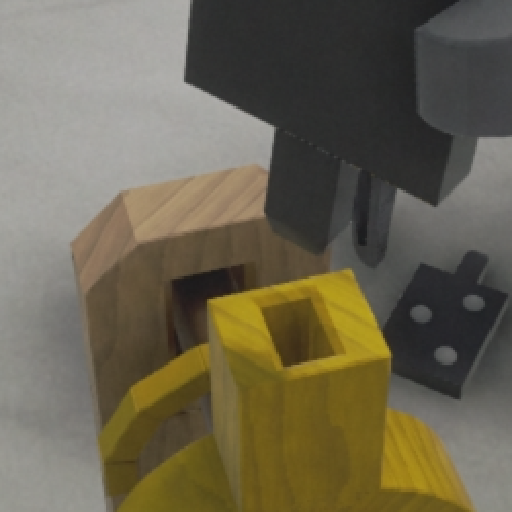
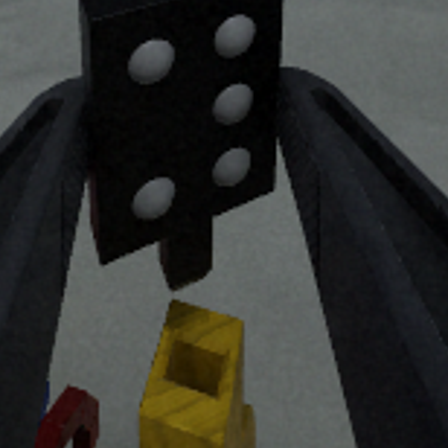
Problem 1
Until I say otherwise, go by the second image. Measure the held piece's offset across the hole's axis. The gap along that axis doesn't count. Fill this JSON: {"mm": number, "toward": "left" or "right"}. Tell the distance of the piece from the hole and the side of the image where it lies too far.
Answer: {"mm": 1.5, "toward": "left"}

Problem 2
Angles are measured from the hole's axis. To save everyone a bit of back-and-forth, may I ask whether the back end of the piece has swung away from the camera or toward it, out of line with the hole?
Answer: Toward

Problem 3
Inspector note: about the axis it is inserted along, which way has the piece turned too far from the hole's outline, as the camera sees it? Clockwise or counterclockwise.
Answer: counterclockwise

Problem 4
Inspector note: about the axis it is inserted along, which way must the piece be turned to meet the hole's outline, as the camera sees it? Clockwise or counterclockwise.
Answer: clockwise

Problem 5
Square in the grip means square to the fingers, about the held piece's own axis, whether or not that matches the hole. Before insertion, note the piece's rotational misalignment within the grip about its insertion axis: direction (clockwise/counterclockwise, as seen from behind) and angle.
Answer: Counterclockwise, 21°

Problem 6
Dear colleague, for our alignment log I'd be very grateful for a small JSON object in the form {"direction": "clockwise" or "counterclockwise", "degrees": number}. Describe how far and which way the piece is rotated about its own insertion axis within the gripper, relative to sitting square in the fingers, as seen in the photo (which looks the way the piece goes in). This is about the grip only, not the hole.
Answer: {"direction": "counterclockwise", "degrees": 21}
